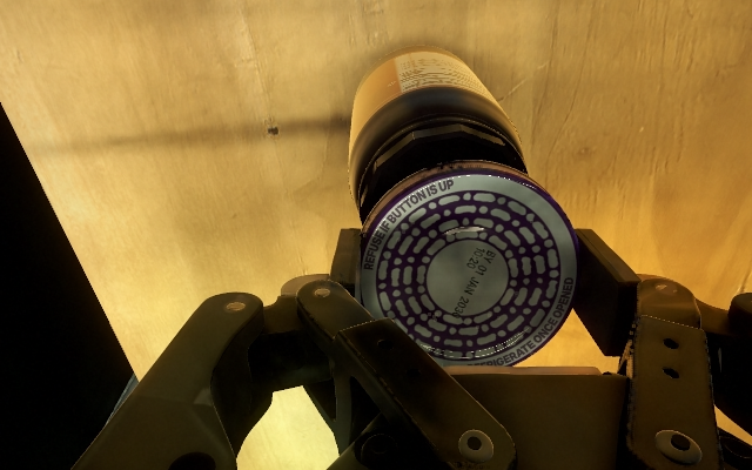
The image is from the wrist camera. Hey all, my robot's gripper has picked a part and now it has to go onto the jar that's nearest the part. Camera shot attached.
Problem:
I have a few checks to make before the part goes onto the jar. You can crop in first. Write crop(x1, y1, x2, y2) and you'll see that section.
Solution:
crop(200, 40, 630, 470)
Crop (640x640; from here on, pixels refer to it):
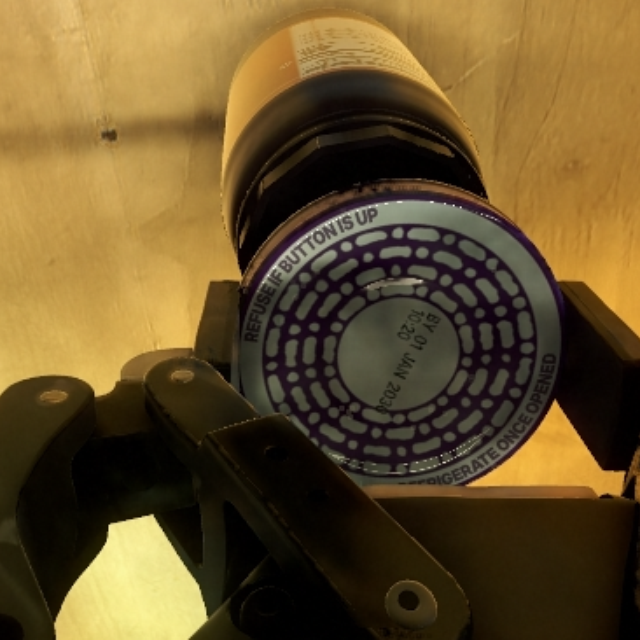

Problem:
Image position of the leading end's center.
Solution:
(391, 339)

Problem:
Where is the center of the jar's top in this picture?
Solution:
(367, 258)

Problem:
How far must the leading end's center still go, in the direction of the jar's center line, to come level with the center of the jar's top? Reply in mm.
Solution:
27.1 mm

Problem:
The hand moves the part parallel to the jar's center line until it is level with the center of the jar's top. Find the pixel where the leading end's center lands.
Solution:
(373, 275)

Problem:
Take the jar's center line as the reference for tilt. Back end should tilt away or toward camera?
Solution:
away

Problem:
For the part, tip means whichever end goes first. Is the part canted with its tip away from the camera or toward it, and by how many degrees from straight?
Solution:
Tip away from the camera, 12°

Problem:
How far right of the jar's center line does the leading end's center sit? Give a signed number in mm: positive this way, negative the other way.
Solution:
0.1

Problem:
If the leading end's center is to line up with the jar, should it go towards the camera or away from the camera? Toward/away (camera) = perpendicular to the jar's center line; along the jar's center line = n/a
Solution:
towards
